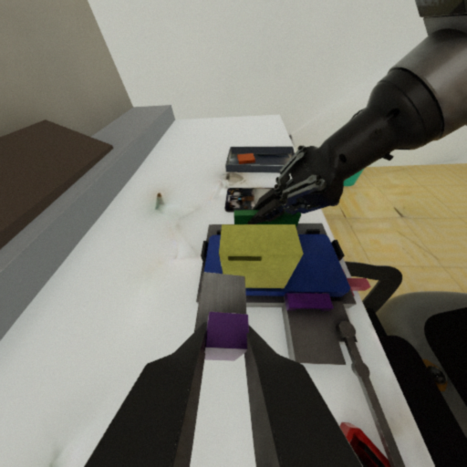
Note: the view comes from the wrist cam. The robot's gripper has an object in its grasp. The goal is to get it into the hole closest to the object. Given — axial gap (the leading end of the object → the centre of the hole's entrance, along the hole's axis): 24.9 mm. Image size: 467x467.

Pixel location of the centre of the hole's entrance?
[244, 258]
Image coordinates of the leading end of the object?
[224, 275]
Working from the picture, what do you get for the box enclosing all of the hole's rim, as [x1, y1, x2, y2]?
[227, 256, 262, 260]
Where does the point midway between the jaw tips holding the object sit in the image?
[225, 326]
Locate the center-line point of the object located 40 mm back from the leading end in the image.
[220, 349]
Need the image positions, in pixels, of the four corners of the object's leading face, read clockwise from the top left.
[203, 271], [245, 275], [243, 280], [203, 276]
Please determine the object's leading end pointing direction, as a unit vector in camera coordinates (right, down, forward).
[0.01, -0.71, 0.70]
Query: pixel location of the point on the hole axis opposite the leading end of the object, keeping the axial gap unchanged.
[245, 287]
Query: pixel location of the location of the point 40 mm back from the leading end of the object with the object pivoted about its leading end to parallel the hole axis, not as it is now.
[218, 350]
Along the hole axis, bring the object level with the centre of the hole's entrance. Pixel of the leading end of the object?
[226, 244]
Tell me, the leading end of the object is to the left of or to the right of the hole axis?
left
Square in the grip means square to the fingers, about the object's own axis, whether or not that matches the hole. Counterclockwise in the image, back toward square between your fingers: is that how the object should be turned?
Yes
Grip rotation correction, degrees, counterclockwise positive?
+7°
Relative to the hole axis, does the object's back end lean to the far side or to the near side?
near side
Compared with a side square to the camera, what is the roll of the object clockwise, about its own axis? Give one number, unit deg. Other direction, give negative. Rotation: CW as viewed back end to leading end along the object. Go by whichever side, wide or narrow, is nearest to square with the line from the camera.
+6
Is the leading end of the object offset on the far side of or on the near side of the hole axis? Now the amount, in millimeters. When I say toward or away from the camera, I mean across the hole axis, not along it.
near side, 19.6 mm
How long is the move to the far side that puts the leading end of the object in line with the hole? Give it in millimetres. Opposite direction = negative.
+19.6
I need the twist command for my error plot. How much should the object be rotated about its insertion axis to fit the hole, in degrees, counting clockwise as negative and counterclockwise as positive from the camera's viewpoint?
12°
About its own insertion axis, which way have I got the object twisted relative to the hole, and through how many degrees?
Clockwise, through 12 degrees.
